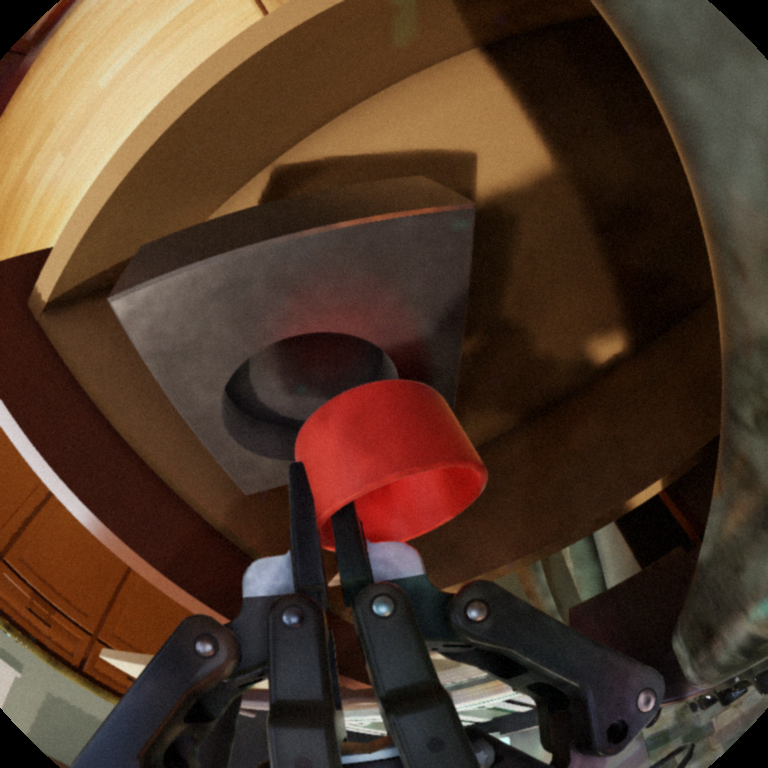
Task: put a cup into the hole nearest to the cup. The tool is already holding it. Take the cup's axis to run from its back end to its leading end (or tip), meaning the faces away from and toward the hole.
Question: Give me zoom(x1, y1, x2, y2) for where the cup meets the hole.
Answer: zoom(170, 170, 580, 580)
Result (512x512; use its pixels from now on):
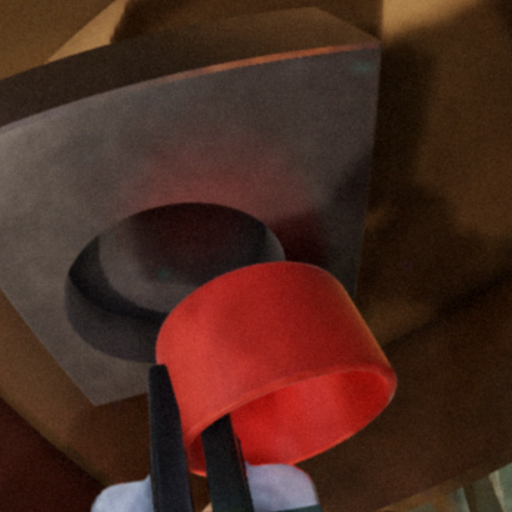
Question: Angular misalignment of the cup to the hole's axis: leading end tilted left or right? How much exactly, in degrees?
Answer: 0°
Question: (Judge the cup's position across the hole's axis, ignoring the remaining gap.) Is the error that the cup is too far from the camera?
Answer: Yes
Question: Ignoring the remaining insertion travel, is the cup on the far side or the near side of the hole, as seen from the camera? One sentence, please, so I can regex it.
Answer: It is on the far side.
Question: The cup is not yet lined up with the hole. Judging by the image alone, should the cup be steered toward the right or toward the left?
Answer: Toward the left
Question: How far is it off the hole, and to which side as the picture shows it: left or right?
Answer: 15 mm to the right
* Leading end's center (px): (251, 327)
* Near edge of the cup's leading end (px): (237, 264)
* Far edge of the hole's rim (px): (203, 355)
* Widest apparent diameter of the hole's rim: 226 px
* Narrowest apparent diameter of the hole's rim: 155 px
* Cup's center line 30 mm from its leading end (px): (291, 428)
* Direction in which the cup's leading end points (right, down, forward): [-0.32, -0.69, 0.65]
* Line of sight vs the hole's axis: 49°
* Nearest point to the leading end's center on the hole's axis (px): (184, 320)
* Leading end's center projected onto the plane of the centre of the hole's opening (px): (243, 306)
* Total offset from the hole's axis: 19 mm
